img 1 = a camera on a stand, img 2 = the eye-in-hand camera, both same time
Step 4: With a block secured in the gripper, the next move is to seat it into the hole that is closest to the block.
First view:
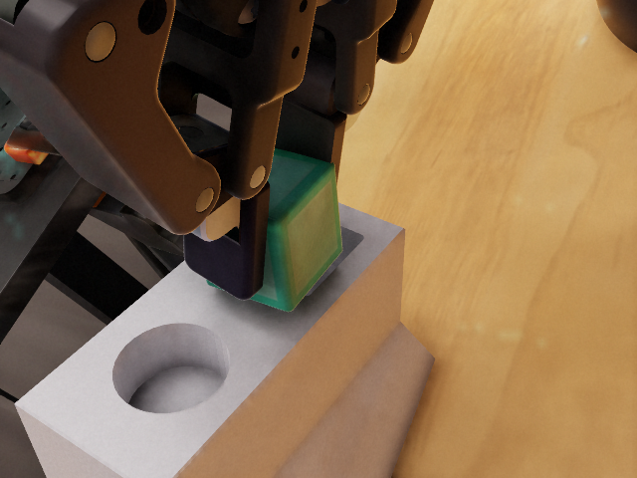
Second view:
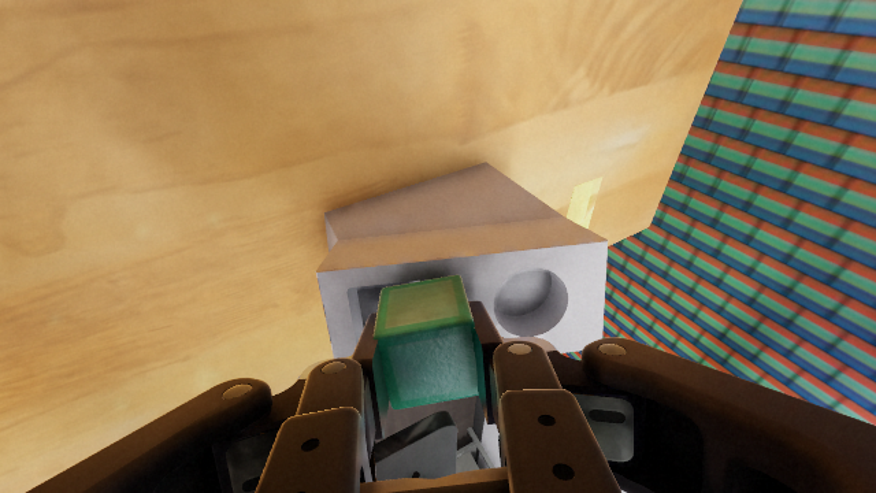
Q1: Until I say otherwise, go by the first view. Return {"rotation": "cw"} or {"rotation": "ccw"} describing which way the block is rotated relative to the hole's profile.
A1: {"rotation": "ccw"}

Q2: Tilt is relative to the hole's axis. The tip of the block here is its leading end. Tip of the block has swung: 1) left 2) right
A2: 2

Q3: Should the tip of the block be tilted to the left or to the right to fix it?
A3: The tip should be tilted to the left.

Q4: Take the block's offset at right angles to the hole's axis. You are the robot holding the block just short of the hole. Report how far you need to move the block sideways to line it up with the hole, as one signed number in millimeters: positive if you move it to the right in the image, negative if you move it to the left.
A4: +6.0 mm

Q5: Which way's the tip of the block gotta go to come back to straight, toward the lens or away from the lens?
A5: Away

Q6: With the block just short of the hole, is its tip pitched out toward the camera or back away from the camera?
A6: Out toward the camera

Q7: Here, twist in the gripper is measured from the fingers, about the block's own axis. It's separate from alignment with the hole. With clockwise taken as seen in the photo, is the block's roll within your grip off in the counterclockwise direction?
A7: Yes

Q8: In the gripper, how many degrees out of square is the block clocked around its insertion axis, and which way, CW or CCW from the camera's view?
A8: 5° CCW

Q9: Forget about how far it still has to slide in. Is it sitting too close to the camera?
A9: Yes

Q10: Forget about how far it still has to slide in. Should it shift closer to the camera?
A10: No
